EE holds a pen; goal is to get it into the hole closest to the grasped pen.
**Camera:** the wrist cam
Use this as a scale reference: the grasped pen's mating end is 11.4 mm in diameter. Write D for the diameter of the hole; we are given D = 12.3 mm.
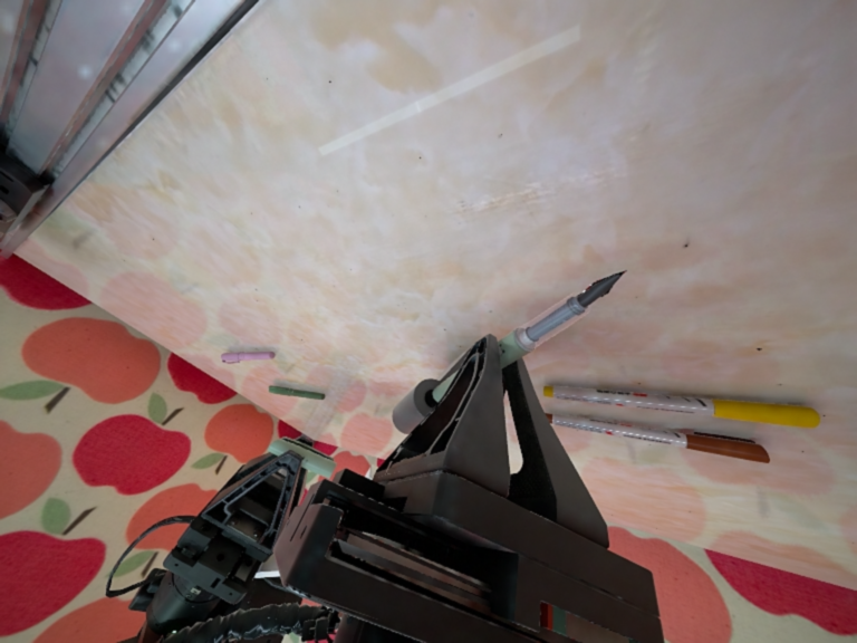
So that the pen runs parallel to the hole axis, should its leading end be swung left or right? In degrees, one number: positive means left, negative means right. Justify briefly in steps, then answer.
Leading end at x=438, y=395
50 mm back along its center line: x=483, y=365
If it were straight, that would be at x=476, y=368
The difference has a component of 8.4 px right
At about 1.74 px/mm, that's 8.4 / 1.74 = 4.8 mm
Its rear end leans asin(4.8 / 50) = 6° that way, so its leading end points left
=> -6
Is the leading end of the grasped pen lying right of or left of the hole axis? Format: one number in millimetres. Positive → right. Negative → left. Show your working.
Leading end at x=438, y=395, hole at x=433, y=398
Gap along the axis ≈ 1.7 mm
Pushed straight in, it lands at x=437, y=396
Its miss has a component of 4.1 px right
Scale that way ≈ 1.44 px/mm
Offset = 4.1 / 1.44 = 2.8 mm
=> 2.8
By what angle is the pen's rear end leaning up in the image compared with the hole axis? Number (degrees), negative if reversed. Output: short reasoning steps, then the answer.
Leading end at x=438, y=395
50 mm back along its center line: x=483, y=365
If it were straight, that would be at x=476, y=368
The difference has a component of 4.2 px up in the image
At about 1.85 px/mm, that's 4.2 / 1.85 = 2.3 mm
Its rear end leans asin(2.3 / 50) = 3° that way, so its leading end points down in the image
=> 3
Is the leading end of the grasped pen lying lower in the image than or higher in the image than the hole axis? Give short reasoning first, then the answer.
Leading end at x=438, y=395, hole at x=433, y=398
Gap along the axis ≈ 1.7 mm
Pushed straight in, it lands at x=437, y=396
Its miss has a component of 2.9 px up in the image
Scale that way ≈ 1.54 px/mm
Offset = 2.9 / 1.54 = 1.9 mm
=> Higher
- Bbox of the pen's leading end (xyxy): [431, 388, 444, 403]
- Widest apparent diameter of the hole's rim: 20 px
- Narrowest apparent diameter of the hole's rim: 17 px
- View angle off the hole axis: 27°
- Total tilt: 6°
